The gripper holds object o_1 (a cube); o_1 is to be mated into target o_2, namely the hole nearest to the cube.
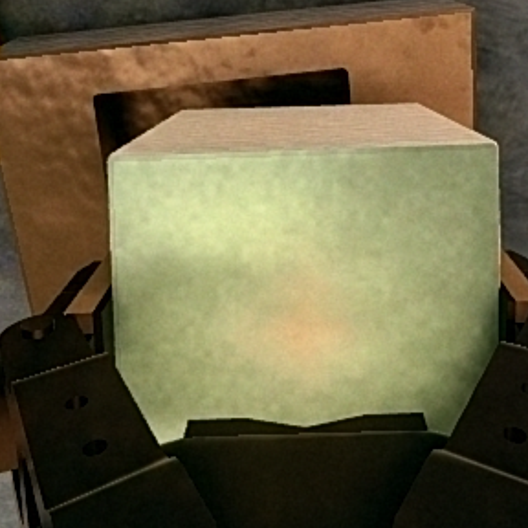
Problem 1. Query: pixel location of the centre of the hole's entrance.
x=235, y=200
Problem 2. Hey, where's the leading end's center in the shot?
x=302, y=227
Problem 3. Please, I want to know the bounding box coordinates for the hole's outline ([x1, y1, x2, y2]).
[88, 67, 365, 325]
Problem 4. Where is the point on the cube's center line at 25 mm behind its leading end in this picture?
x=302, y=254
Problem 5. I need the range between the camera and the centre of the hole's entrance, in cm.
19.7 cm
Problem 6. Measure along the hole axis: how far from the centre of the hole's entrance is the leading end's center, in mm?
13 mm
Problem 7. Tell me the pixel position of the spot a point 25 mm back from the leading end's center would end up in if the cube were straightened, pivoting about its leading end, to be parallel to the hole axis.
x=310, y=272
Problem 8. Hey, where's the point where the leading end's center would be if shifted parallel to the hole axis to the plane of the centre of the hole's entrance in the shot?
x=298, y=208
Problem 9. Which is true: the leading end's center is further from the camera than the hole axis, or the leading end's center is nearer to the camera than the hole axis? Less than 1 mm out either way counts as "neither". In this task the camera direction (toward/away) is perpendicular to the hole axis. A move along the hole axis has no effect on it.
further
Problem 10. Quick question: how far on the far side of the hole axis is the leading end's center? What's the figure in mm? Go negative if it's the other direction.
4
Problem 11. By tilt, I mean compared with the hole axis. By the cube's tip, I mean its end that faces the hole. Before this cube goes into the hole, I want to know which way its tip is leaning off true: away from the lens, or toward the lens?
Away from the lens
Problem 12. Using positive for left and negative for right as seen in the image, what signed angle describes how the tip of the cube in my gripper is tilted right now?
-4°
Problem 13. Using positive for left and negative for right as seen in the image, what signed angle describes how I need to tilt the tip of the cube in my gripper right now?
4°
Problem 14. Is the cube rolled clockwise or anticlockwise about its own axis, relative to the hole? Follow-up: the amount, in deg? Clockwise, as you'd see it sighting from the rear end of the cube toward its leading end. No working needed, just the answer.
clockwise, 4°
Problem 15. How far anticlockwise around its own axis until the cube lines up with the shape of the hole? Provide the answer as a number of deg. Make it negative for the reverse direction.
4
